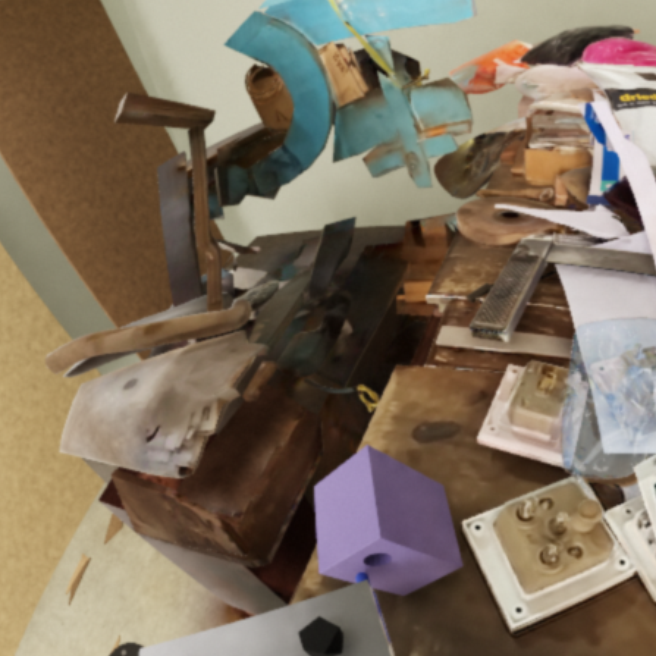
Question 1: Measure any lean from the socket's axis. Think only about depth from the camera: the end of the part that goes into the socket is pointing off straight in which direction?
Away from the camera

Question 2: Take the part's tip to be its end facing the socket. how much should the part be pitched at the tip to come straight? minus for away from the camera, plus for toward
+12.3°

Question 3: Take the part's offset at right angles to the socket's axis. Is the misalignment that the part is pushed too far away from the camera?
Yes

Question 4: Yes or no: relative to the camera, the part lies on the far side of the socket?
Yes

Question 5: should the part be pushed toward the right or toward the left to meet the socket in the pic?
toward the right
